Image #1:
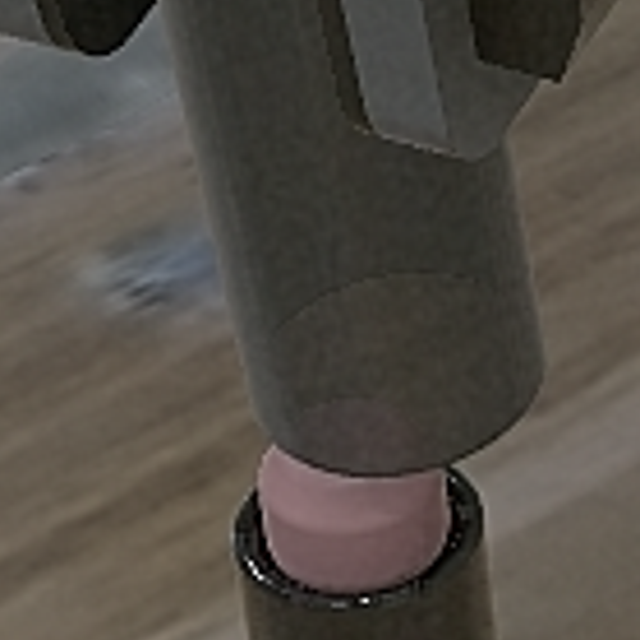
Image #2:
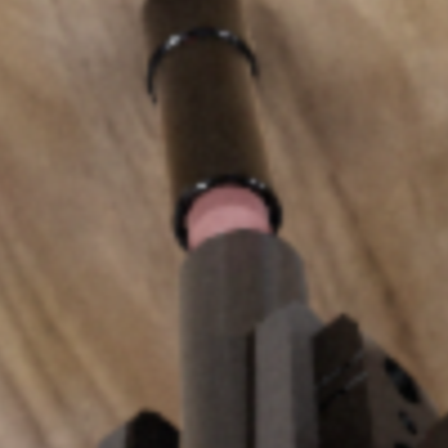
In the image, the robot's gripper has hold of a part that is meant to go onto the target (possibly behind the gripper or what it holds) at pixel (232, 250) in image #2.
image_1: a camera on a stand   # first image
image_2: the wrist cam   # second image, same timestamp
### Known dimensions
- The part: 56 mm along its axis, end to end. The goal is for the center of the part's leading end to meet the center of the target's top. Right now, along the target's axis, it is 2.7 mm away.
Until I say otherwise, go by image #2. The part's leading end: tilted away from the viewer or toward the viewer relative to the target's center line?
Away

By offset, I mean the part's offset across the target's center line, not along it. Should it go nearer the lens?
Yes

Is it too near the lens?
No
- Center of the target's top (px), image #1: (345, 435)
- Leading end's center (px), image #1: (397, 372)
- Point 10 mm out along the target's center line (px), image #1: (327, 306)
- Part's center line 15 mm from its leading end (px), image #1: (360, 187)
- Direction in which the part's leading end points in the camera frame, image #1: [0.17, 0.70, 0.69]
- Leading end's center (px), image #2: (243, 285)
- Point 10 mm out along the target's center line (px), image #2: (240, 294)
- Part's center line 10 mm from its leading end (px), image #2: (246, 326)
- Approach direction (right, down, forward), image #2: [-0.13, -0.57, 0.81]
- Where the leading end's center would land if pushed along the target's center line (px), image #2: (240, 273)
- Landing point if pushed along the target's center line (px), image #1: (401, 407)
